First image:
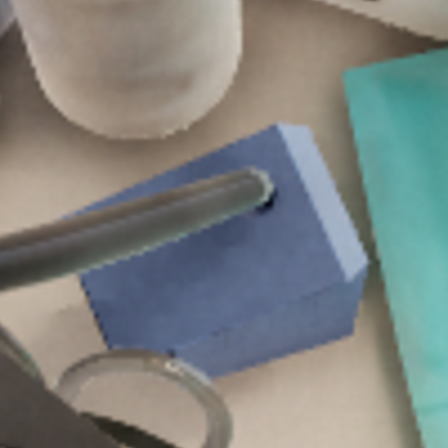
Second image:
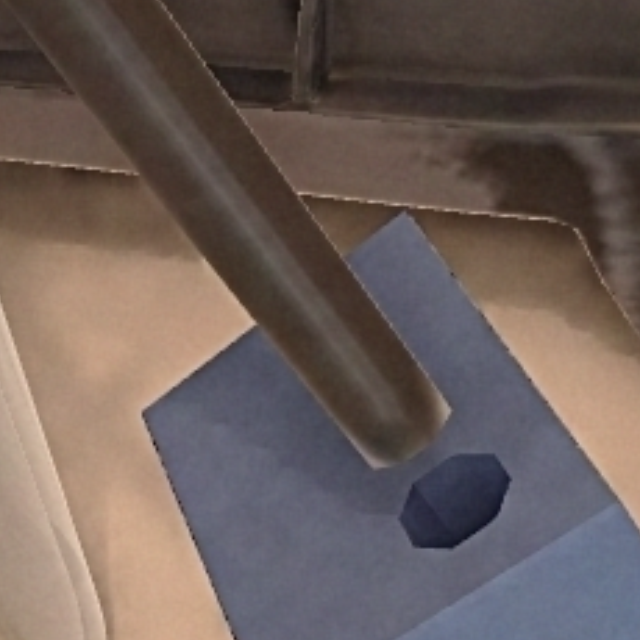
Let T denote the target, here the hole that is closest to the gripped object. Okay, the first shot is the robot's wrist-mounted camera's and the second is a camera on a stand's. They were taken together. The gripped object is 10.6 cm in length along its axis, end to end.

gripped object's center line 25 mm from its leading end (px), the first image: (176, 208)
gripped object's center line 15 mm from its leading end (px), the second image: (260, 226)
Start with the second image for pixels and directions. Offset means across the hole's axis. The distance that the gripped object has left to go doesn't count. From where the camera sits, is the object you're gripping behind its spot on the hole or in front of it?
In front
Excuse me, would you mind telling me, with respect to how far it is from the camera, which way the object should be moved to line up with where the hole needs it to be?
Farther from the camera
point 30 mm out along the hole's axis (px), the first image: (210, 200)
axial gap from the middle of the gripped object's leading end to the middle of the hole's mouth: 8.2 mm
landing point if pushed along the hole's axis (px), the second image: (469, 515)
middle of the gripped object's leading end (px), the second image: (407, 432)
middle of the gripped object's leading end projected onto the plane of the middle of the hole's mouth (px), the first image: (260, 185)
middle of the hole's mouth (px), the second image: (453, 501)
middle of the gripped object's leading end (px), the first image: (251, 187)
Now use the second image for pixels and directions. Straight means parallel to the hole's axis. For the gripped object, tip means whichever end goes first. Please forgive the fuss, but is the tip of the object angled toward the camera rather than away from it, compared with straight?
Yes
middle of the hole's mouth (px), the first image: (250, 192)
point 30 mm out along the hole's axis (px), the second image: (184, 146)
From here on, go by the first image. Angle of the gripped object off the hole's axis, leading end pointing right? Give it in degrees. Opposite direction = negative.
11
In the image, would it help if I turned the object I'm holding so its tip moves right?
No
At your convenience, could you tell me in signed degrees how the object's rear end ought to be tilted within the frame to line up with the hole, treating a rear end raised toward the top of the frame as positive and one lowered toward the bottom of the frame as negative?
+4°
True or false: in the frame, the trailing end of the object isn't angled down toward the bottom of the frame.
False
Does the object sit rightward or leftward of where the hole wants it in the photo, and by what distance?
Rightward, 1.4 mm
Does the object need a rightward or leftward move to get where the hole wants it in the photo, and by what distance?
Leftward, 1.4 mm
